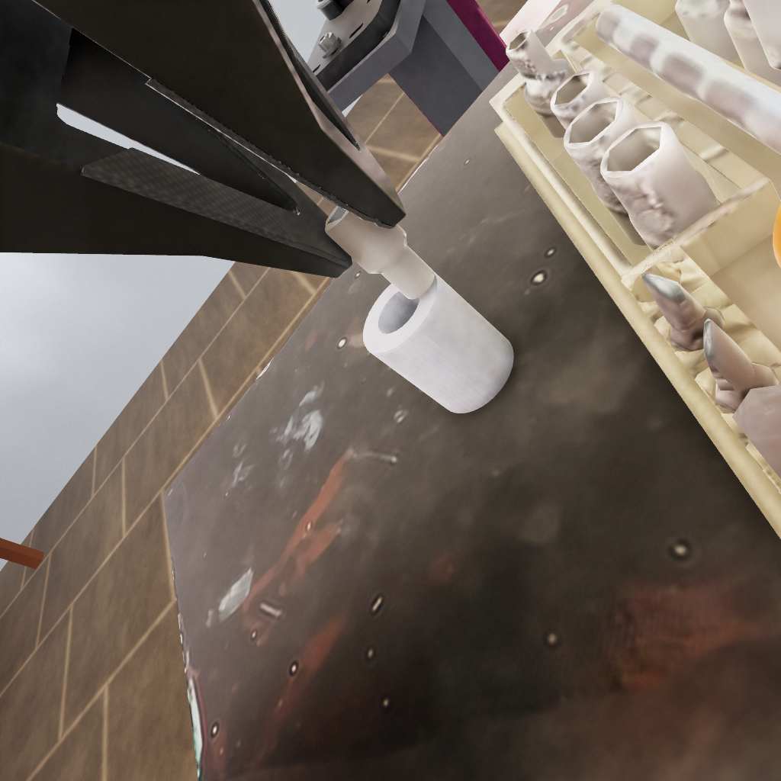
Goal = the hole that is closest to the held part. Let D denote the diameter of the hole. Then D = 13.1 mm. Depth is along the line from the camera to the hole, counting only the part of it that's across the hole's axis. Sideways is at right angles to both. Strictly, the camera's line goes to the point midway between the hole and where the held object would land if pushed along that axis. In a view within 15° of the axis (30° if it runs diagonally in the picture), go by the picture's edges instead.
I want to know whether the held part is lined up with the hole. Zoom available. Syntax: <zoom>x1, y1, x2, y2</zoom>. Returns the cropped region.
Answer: <zoom>310, 160, 510, 360</zoom>
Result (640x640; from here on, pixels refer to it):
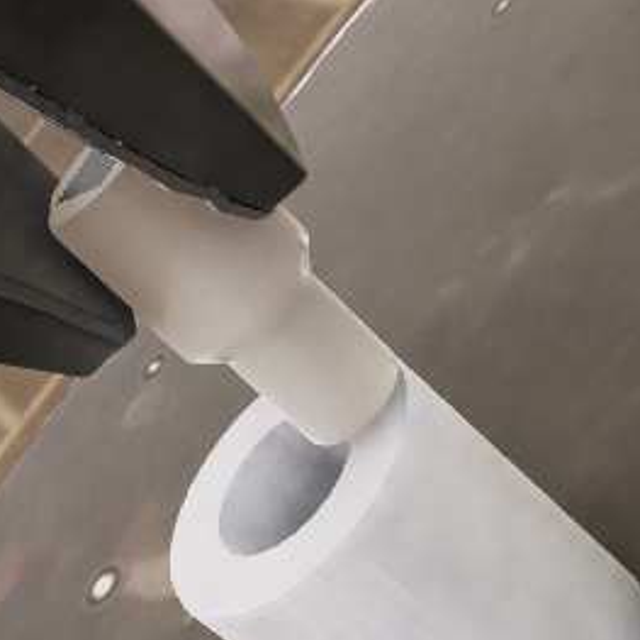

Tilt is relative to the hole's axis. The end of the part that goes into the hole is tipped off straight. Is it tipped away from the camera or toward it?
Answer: toward

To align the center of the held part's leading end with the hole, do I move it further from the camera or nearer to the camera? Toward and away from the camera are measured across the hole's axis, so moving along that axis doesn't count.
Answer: further

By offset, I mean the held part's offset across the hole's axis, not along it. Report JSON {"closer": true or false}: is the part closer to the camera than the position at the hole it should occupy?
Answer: {"closer": true}

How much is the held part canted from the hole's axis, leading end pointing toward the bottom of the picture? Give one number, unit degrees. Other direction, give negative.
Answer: 2

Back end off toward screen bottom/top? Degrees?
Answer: Toward screen top, 2°
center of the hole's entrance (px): (283, 478)
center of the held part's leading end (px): (356, 401)
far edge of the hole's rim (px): (252, 449)
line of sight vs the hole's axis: 60°
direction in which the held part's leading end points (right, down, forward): [0.69, 0.55, 0.47]

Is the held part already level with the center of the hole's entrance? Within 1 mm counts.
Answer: yes
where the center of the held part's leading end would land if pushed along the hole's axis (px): (360, 405)
